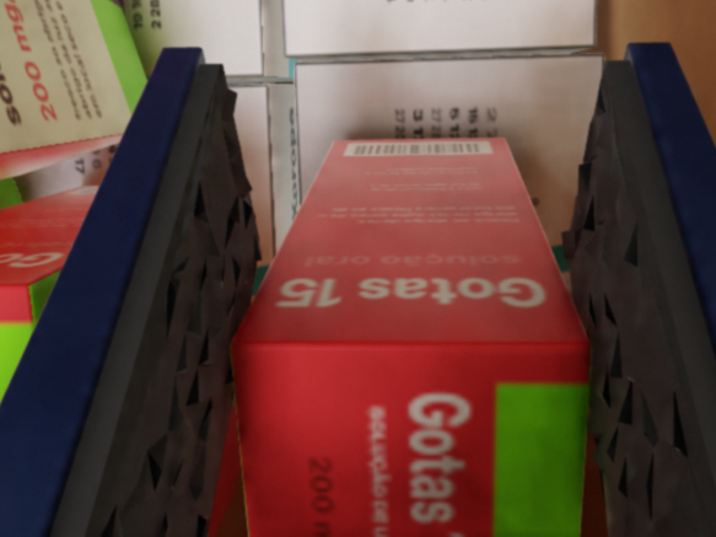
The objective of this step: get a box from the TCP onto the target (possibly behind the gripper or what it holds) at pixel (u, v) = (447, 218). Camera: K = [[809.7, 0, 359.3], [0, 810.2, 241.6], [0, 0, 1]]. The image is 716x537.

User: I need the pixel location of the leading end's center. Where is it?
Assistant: (419, 234)

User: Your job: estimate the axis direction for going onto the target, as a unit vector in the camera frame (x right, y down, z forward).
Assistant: [0.08, -0.19, 0.98]

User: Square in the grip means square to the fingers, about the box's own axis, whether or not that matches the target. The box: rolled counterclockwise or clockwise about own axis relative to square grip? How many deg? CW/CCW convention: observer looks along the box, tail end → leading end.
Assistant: 1 deg counterclockwise

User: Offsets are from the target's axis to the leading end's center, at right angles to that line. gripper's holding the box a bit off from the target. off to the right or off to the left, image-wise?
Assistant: to the left

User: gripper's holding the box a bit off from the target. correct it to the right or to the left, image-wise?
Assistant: to the right

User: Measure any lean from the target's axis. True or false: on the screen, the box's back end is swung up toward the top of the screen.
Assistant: False

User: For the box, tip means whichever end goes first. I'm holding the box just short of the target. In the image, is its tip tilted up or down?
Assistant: Up

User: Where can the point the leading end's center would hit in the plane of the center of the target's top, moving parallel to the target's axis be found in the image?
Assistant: (419, 230)

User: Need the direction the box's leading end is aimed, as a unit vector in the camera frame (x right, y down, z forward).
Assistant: [0.08, -0.33, 0.94]

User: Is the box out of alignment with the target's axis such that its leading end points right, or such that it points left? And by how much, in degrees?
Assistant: 0 deg

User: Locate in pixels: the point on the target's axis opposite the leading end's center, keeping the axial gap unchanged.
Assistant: (448, 222)

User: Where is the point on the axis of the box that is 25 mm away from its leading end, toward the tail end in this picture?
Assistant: (418, 282)

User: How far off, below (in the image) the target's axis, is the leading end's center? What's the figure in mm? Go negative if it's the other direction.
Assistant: +2.5
